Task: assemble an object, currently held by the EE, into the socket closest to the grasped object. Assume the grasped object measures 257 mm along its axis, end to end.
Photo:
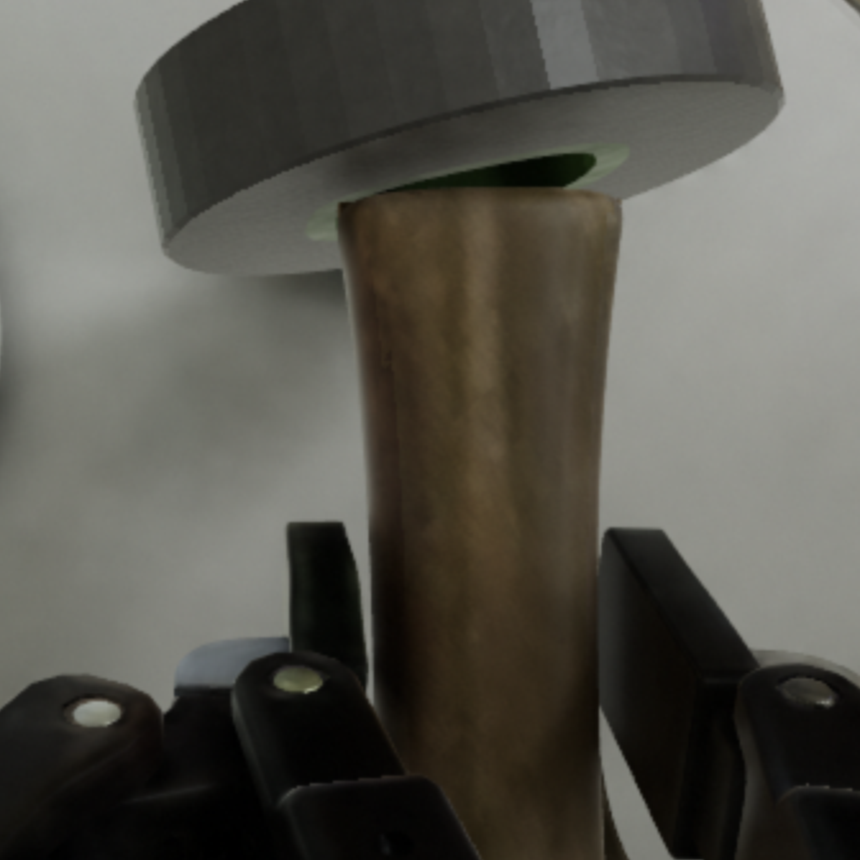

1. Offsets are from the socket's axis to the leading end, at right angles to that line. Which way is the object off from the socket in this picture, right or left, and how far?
Right, 1.5 mm
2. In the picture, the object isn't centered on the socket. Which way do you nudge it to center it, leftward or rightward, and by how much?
Leftward, 1.5 mm
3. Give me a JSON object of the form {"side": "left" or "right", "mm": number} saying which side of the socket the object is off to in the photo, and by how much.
{"side": "right", "mm": 1.5}
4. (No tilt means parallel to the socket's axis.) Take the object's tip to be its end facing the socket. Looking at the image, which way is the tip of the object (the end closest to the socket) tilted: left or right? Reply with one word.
right
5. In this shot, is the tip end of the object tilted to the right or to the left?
It's tilted to the right.
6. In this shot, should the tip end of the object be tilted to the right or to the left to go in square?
It should be tilted to the left.
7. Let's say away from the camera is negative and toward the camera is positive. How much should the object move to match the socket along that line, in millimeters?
-21.3 mm
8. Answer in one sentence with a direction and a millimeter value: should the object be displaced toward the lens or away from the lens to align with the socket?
It should be displaced 21.3 mm away from the lens.
